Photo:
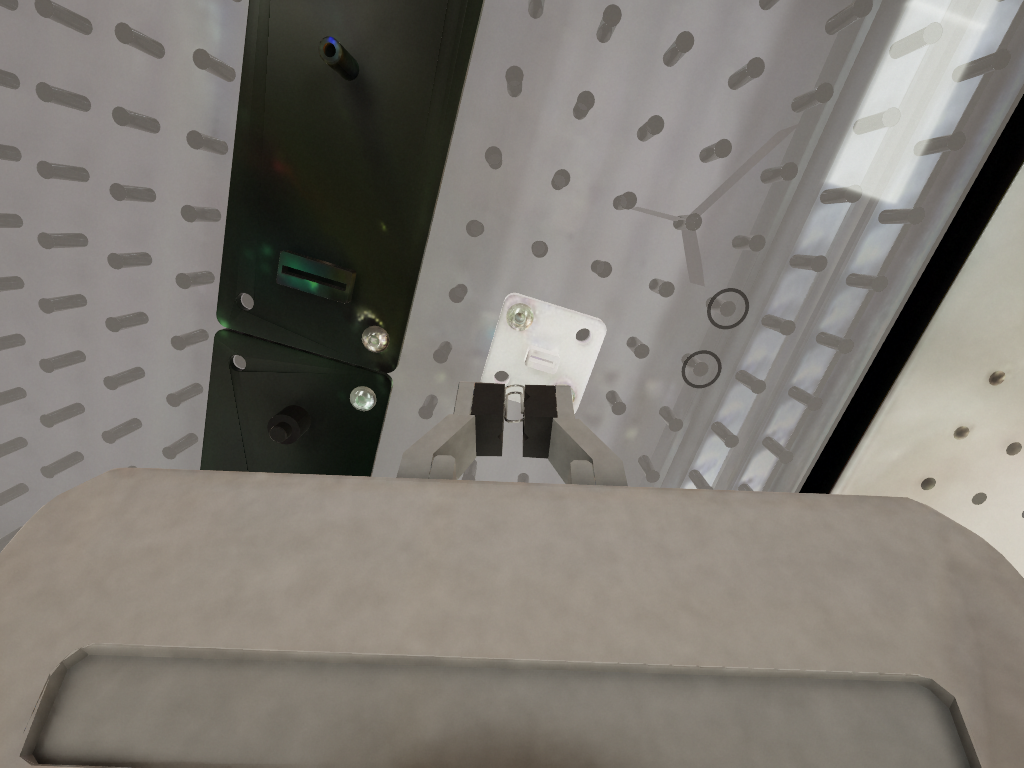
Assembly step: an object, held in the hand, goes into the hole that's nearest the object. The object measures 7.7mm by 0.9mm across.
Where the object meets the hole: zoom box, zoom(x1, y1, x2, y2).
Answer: zoom(450, 310, 570, 430)
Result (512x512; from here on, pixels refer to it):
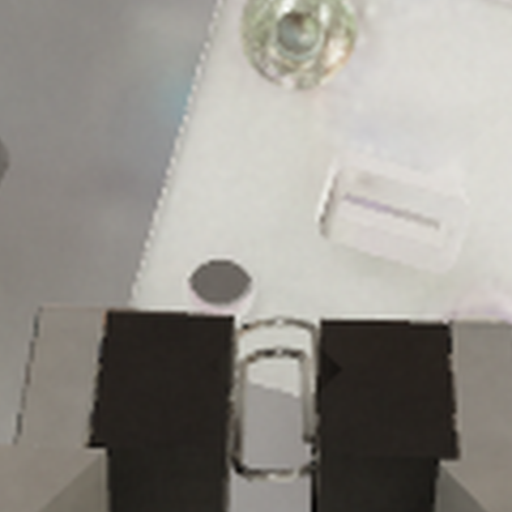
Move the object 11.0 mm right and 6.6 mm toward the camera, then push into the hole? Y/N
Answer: No. Twist the object 22° clockwise, as seen from its back end. Then make that move, and slide it straight in.
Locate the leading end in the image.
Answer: [275, 321]
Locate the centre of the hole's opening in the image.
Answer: [394, 220]
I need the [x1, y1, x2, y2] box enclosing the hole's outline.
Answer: [337, 192, 452, 248]
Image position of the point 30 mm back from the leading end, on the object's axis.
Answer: [272, 453]
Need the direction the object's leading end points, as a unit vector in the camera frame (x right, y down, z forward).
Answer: [0.01, -0.31, 0.95]
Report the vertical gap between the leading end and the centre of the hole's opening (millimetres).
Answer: 4.9 mm
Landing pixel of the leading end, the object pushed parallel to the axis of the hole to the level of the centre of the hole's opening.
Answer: [275, 303]
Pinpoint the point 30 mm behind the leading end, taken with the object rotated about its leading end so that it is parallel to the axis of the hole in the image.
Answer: [273, 452]
